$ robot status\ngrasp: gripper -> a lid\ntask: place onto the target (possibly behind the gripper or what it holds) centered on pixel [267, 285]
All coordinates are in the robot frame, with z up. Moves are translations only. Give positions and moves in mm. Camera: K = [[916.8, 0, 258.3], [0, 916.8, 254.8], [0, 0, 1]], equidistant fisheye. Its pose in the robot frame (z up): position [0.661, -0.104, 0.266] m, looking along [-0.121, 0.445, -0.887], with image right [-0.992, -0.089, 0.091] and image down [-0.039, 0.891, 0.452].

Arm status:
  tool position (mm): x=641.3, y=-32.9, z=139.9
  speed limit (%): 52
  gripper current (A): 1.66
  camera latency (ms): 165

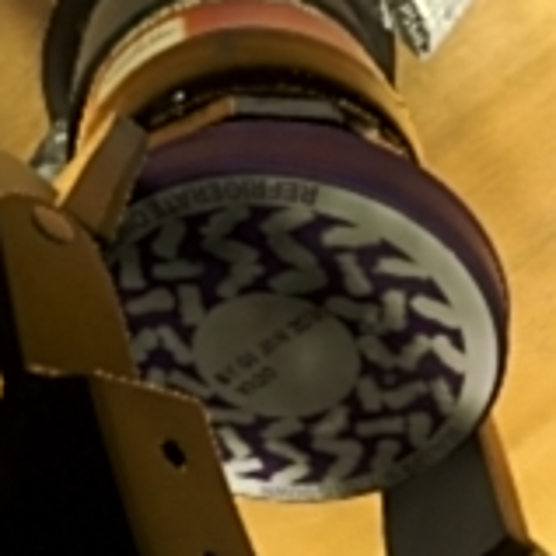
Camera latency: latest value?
165 ms

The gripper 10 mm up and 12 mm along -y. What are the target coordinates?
x=641.3, y=-44.9, z=149.9
